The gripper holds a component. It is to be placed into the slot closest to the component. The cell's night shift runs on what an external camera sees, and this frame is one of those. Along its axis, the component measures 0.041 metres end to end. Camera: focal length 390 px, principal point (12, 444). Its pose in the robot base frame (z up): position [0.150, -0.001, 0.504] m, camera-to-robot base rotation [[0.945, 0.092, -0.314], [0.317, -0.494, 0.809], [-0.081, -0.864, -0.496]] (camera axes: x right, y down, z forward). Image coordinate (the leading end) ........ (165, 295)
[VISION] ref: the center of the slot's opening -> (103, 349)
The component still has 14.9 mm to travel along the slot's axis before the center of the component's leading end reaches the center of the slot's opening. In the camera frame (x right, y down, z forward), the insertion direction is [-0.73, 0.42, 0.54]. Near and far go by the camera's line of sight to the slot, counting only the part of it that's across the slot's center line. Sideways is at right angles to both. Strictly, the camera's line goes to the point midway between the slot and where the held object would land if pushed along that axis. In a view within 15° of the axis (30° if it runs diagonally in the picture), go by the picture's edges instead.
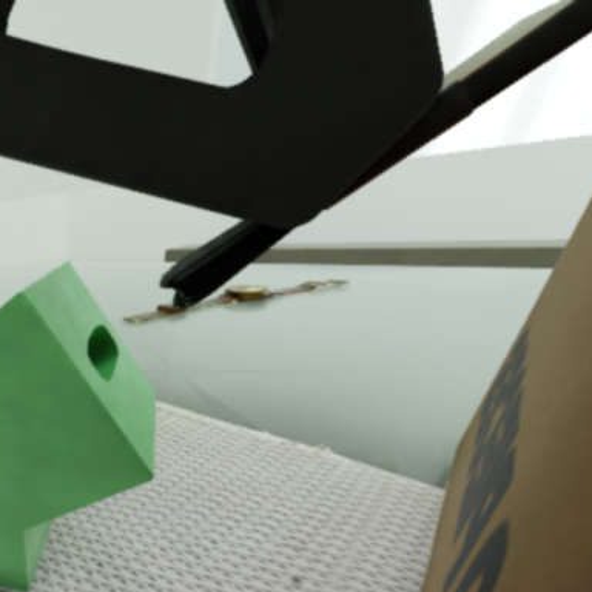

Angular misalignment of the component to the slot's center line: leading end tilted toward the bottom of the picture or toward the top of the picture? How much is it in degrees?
Down, 2 degrees
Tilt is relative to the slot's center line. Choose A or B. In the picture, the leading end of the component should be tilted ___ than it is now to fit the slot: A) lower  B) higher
B
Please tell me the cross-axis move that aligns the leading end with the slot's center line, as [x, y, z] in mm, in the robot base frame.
[2.2, 10.0, -3.2]
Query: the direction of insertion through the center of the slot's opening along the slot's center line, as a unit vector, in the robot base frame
[-0.82, 0.00, -0.57]
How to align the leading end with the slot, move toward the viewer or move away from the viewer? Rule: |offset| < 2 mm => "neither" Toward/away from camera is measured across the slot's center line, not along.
Away
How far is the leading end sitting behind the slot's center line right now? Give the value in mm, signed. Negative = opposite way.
-10.5
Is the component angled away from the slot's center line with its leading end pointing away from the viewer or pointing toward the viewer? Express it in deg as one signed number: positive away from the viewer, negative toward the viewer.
+3
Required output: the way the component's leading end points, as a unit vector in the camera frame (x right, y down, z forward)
[-0.69, 0.42, 0.59]
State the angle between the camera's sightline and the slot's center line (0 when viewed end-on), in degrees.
75 degrees
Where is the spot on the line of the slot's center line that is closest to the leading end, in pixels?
(176, 303)
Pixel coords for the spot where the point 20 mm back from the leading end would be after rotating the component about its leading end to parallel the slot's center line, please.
(315, 196)
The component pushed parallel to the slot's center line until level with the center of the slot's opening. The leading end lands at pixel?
(84, 348)
